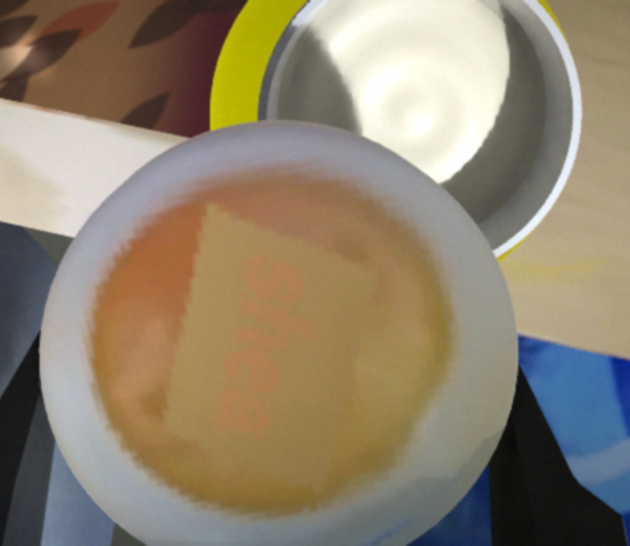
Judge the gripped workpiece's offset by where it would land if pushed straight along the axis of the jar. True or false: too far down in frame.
True
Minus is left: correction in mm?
23.5 mm
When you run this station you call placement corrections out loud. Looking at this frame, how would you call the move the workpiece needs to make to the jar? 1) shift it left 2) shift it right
2
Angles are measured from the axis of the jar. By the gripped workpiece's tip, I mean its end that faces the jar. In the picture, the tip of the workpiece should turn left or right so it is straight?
right
